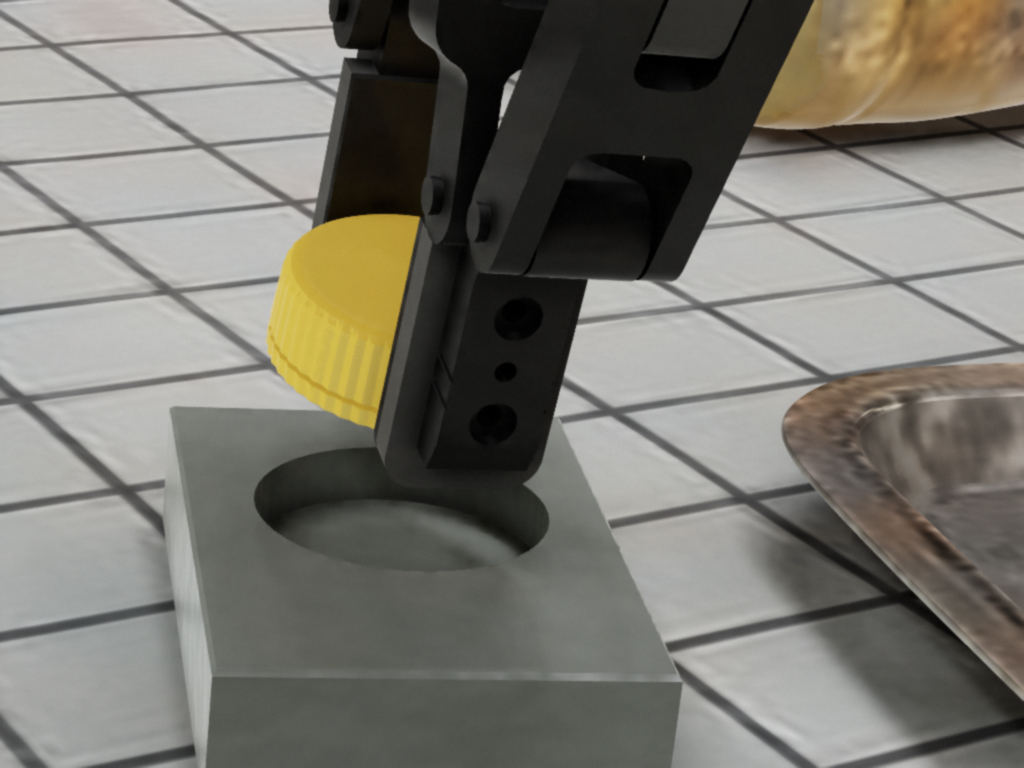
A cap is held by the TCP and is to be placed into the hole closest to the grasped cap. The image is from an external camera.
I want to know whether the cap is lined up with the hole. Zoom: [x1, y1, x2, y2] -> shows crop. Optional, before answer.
[120, 140, 660, 680]
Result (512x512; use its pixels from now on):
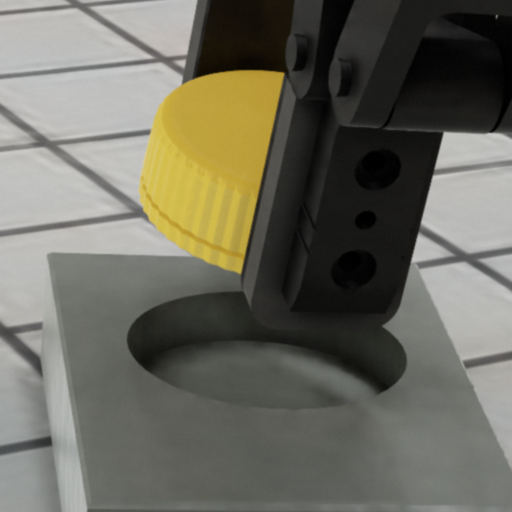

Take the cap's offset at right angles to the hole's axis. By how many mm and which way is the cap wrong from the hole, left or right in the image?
1.4 mm left

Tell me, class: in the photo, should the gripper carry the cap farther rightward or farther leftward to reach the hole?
It should carry it farther rightward.

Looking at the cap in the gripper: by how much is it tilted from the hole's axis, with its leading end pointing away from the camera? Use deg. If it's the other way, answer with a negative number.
9

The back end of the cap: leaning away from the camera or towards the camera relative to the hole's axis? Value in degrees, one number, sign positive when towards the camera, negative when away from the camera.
9

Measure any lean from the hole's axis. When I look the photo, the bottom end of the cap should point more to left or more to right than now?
right

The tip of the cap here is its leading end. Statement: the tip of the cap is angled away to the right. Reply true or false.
false

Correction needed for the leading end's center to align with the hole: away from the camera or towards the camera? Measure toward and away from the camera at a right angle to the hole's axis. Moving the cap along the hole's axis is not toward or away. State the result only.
Towards

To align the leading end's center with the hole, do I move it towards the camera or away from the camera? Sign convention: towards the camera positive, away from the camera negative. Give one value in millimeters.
6.8

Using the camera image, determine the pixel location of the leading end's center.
(271, 210)

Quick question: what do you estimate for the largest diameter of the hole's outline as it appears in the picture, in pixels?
280

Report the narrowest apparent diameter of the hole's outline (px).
115

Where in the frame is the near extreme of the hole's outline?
(261, 407)

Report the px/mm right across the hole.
6.8

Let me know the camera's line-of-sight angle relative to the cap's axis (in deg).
60

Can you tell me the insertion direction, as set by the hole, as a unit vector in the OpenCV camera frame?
[-0.10, 0.92, 0.37]

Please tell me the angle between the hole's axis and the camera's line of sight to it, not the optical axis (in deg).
66

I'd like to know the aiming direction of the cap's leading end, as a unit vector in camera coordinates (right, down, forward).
[-0.20, 0.84, 0.50]

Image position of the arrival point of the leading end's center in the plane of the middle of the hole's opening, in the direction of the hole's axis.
(259, 328)

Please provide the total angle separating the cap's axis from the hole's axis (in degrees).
11
